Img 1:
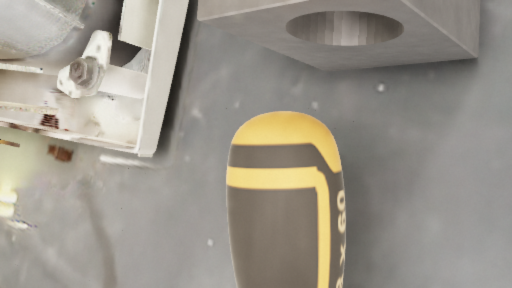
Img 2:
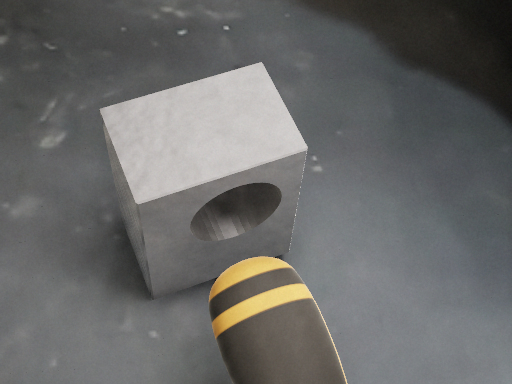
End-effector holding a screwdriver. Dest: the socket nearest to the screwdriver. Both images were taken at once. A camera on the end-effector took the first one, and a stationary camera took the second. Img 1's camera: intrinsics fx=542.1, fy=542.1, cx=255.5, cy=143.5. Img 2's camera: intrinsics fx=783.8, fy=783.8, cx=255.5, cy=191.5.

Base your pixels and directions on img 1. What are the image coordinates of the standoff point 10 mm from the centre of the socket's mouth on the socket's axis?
(341, 63)
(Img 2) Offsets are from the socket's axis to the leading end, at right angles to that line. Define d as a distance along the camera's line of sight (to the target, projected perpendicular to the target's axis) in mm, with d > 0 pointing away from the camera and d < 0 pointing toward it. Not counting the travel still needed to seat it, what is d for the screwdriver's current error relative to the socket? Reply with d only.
-18
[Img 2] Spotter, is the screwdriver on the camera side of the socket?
Yes
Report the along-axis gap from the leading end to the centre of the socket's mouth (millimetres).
26
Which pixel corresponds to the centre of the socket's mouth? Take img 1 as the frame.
(343, 29)
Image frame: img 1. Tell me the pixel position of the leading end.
(281, 111)
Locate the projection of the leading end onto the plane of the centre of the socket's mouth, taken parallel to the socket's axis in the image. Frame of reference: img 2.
(212, 196)
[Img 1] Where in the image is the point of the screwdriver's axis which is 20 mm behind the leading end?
(283, 184)
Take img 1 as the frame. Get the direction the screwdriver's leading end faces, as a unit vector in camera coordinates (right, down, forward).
[-0.03, -1.00, -0.05]
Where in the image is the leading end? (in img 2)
(242, 263)
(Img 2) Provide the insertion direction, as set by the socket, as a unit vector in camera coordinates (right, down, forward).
[-0.38, -0.80, 0.47]
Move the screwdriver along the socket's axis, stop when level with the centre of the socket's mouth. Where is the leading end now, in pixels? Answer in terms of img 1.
(286, 18)
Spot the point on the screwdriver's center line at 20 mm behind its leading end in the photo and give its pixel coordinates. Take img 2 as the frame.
(266, 323)
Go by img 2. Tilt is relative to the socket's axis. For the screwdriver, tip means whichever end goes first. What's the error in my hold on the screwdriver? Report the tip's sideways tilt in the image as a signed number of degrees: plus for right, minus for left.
2.2°
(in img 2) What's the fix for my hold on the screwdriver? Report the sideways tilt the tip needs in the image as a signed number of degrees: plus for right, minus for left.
-2.2°
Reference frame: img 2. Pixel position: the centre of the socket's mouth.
(236, 212)
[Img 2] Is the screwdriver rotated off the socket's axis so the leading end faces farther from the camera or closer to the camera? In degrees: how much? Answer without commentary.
9.0° closer
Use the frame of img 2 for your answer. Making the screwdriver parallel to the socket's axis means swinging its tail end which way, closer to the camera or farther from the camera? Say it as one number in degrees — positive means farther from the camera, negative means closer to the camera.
-9.0
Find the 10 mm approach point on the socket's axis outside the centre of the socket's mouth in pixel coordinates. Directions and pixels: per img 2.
(247, 236)
